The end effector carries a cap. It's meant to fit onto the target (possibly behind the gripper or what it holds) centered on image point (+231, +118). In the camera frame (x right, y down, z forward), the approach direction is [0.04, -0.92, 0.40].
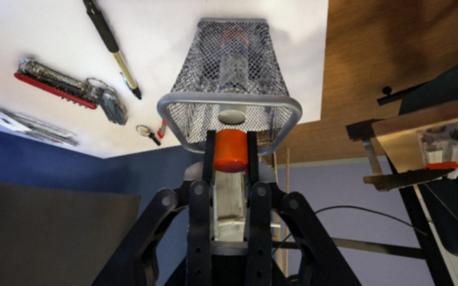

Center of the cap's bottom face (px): (231, 138)
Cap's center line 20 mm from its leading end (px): (230, 161)
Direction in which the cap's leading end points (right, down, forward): [0.03, -0.87, 0.50]
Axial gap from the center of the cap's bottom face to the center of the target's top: 15 mm
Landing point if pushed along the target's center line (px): (231, 121)
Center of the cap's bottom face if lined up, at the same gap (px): (231, 135)
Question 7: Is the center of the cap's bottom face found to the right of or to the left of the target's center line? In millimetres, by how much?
0 mm
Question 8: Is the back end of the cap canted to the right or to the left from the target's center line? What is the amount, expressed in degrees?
Right, 1 deg
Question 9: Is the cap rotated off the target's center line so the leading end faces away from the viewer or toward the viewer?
Away
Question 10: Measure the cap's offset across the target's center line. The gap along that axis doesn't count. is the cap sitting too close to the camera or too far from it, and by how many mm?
too far from the camera, 4 mm
